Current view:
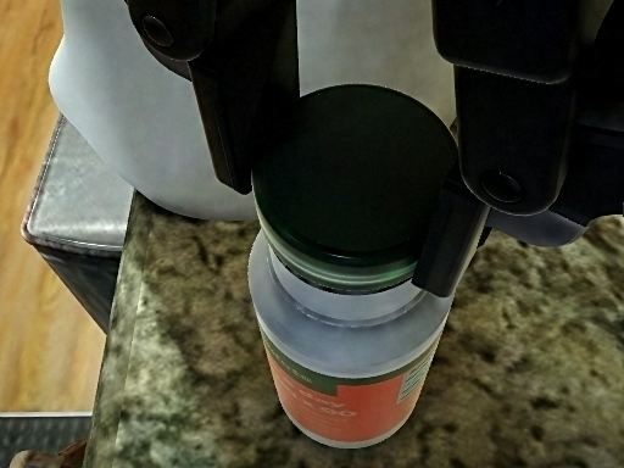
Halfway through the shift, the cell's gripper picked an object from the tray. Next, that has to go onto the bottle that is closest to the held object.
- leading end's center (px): [354, 200]
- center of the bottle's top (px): [353, 216]
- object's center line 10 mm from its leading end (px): [356, 175]
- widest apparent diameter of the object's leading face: 194 px
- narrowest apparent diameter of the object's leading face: 170 px
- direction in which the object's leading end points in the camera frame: [0.02, 0.44, 0.90]
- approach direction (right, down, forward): [0.04, 0.53, 0.85]
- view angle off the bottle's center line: 34°

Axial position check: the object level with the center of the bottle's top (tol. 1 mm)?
no
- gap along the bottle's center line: 6.0 mm
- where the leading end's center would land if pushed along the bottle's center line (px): [354, 217]
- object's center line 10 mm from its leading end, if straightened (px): [355, 170]
